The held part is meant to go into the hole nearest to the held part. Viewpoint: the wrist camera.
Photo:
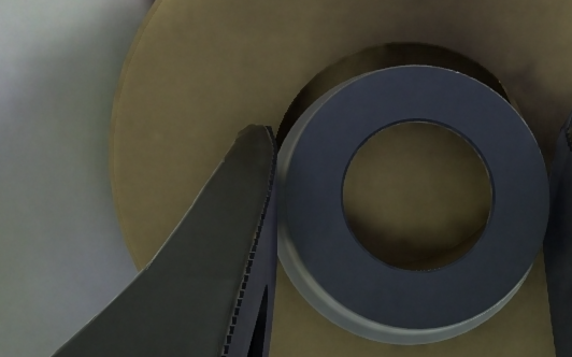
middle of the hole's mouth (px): (402, 170)
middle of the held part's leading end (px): (406, 203)
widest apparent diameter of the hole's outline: 261 px
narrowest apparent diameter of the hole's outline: 244 px
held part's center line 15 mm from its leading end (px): (417, 195)
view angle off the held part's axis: 6°
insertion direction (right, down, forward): [-0.06, -0.31, 0.95]
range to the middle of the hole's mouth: 13.1 cm
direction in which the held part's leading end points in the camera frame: [-0.03, 0.13, 0.99]
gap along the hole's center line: 12 mm
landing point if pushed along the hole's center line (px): (398, 174)
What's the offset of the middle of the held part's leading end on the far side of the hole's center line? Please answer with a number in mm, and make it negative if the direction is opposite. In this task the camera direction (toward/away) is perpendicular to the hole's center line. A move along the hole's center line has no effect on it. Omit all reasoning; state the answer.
0
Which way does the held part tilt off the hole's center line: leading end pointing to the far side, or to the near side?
far side
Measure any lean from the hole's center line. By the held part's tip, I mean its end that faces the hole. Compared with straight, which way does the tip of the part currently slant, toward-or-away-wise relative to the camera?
Away from the camera
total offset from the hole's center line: 1 mm
